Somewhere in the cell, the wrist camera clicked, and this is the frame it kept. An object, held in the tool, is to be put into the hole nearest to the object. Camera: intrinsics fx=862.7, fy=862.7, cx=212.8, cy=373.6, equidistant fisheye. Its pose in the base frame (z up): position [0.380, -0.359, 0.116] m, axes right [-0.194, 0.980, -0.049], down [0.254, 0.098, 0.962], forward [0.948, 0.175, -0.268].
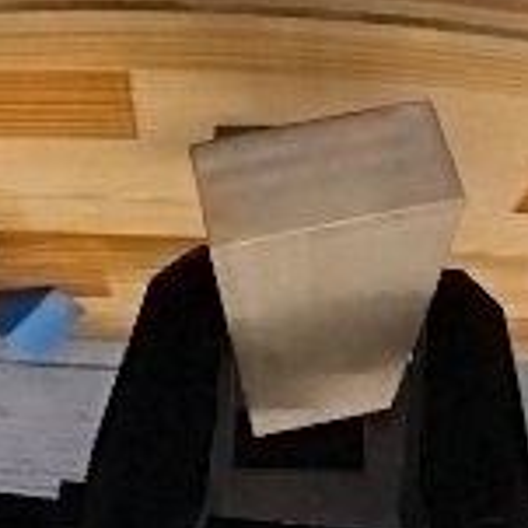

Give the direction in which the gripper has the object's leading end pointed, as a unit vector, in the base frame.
[0.96, 0.28, 0.00]

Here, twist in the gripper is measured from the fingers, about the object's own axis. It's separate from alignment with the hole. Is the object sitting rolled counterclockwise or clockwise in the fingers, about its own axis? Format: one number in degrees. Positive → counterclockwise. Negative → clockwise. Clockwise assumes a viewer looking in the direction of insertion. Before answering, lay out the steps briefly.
Across its leading end, its midline runs from [247, 404] to [383, 375]
Square in the fingers, that would run from [246, 384] to [384, 395]
So it's rolled about 17° counterclockwise
Answer: 17

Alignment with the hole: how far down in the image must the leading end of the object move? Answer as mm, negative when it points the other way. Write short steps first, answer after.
Leading end at [315, 390], hole at [299, 432]
Gap along the axis ≈ 10.5 mm
Pushed straight in, it lands at [314, 402]
Its miss has a component of 29.9 px up in the image
Scale that way ≈ 4.47 px/mm
Offset = 29.9 / 4.47 = 6.7 mm
Answer: 6.7

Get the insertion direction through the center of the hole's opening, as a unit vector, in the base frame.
[0.96, 0.28, 0.00]

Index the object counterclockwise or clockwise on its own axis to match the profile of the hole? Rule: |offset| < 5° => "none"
Clockwise

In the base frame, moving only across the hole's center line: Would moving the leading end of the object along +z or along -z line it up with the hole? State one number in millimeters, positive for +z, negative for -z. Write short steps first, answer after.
Move right ≈ -3.4 mm, along [-0.28, 0.96, -0.05]
Move down in the image ≈ 6.7 mm, along [-0.01, 0.05, 1.00]
z: -3.4 × -0.05 + 6.7 × 1.0 = 6.9 mm
Answer: 6.9

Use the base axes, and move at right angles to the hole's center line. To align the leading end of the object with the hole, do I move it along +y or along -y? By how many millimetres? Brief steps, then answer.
Move right ≈ -3.4 mm, along [-0.28, 0.96, -0.05]
Move down in the image ≈ 6.7 mm, along [-0.01, 0.05, 1.00]
y: -3.4 × 0.96 + 6.7 × 0.05 = -2.9 mm
Answer: -y, 2.9 mm

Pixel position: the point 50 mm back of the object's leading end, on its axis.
[322, 308]

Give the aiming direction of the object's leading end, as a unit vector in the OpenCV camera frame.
[0.09, 0.27, 0.96]

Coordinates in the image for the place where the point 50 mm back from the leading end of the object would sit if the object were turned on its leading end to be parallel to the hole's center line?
[322, 306]

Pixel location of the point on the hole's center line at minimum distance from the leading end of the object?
[299, 422]
